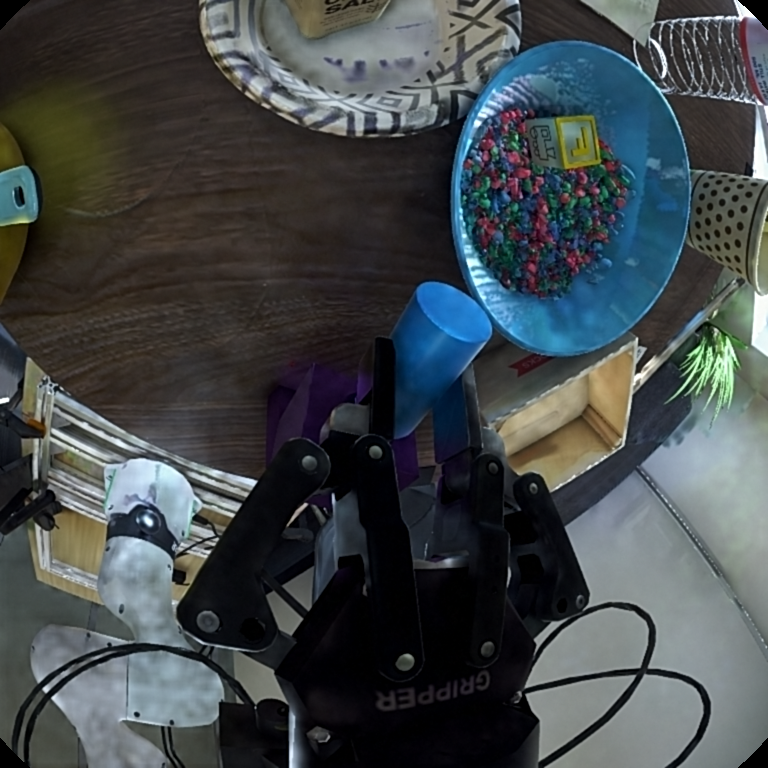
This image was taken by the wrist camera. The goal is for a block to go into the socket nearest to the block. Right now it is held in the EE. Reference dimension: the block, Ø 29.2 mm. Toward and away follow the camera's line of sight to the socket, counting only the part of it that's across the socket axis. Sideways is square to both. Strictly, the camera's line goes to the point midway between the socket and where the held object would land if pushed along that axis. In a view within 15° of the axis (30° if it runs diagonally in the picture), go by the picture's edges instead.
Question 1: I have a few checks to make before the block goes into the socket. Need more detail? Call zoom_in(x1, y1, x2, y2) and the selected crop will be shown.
zoom_in(290, 220, 560, 490)
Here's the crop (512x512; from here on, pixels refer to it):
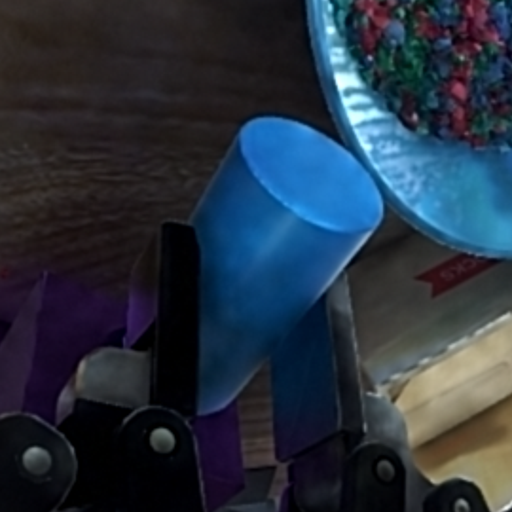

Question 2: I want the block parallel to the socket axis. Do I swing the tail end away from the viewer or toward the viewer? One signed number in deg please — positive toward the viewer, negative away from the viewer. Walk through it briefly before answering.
If it were straight, the block would be seen about 51° from end-on
It's seen about 42° from end-on
Its tail end leans 51 - 42 = 9° toward the viewer, so its leading end points away from the viewer
Answer: -9

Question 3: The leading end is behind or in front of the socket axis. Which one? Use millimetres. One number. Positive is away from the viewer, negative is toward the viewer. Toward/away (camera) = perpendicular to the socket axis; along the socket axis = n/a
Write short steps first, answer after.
Leading end at [182, 360], socket at [152, 377]
Gap along the axis ≈ 15.8 mm
Pushed straight in, it lands at [148, 397]
Its miss has a component of 17.3 px toward the viewer
Scale that way ≈ 2.72 px/mm
Offset = 17.3 / 2.72 = 6.4 mm
Answer: -6.4
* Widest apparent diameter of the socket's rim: 126 px
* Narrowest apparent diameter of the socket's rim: 84 px
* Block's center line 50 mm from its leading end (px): [288, 208]
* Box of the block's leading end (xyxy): [122, 310, 238, 416]
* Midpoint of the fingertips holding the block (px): [239, 265]
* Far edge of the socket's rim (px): [178, 349]
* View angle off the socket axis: 48°
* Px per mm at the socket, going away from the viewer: 2.6
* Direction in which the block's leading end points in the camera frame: [-0.38, 0.60, 0.70]
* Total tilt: 10°
